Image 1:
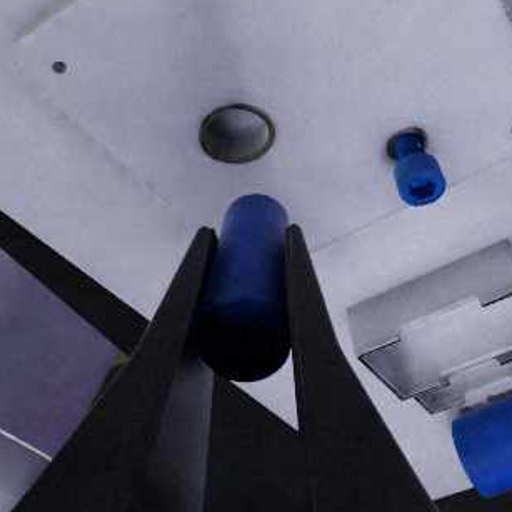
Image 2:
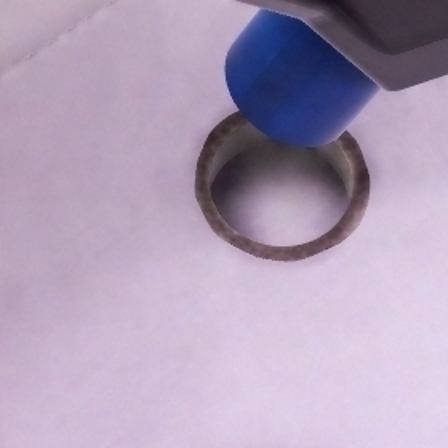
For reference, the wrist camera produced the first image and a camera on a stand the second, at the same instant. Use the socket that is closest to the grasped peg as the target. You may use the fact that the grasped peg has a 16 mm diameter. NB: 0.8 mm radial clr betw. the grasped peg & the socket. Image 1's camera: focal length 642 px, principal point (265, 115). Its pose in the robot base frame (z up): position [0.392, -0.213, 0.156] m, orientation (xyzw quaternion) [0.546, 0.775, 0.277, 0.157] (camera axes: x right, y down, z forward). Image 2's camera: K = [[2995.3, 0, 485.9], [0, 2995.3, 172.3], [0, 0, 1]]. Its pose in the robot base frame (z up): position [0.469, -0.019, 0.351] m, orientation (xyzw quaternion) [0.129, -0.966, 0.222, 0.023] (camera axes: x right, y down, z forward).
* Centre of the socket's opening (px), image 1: (237, 135)
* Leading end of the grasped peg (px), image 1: (256, 224)
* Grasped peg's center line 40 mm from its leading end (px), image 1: (246, 314)
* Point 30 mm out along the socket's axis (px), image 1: (240, 212)
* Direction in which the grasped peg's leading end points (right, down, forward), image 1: [0.03, -0.23, 0.97]
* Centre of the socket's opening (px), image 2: (281, 180)
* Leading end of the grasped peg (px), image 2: (287, 87)
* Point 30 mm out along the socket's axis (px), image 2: (292, 70)
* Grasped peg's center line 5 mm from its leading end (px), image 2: (307, 65)
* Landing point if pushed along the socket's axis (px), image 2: (276, 209)
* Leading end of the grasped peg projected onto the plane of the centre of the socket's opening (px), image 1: (250, 137)

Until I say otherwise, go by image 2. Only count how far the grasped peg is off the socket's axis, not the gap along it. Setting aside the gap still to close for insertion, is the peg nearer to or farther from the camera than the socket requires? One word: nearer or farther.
nearer

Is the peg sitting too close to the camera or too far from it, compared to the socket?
Too close

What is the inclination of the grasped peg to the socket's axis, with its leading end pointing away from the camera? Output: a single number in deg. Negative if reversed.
-10

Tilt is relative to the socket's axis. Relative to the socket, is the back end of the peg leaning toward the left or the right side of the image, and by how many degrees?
Toward the right side, 22 degrees

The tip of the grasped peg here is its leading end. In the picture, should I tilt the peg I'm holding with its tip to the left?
No
